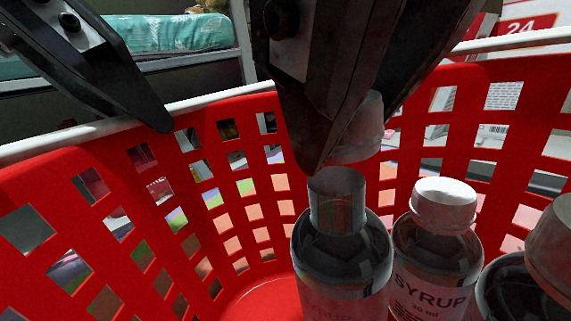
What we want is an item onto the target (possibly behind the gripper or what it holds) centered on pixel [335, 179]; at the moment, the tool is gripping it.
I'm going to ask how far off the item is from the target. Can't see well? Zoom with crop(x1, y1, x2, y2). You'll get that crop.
crop(270, 100, 390, 220)
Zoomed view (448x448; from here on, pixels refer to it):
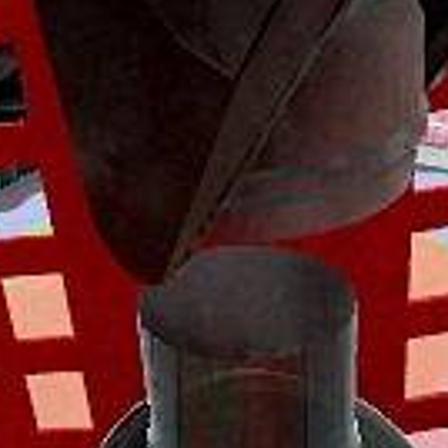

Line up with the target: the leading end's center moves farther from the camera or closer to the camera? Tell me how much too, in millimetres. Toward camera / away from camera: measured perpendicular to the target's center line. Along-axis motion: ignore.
2.0 mm closer

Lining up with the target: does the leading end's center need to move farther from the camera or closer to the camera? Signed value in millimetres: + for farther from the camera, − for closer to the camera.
-2.0

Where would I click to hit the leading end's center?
(249, 171)

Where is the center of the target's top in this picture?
(242, 295)

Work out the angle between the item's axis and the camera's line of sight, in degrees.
65

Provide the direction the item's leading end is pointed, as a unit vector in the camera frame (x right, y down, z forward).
[0.16, 0.88, 0.45]

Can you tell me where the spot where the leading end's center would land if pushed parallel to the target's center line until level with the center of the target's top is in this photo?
(255, 284)

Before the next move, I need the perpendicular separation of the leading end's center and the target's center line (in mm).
2.4
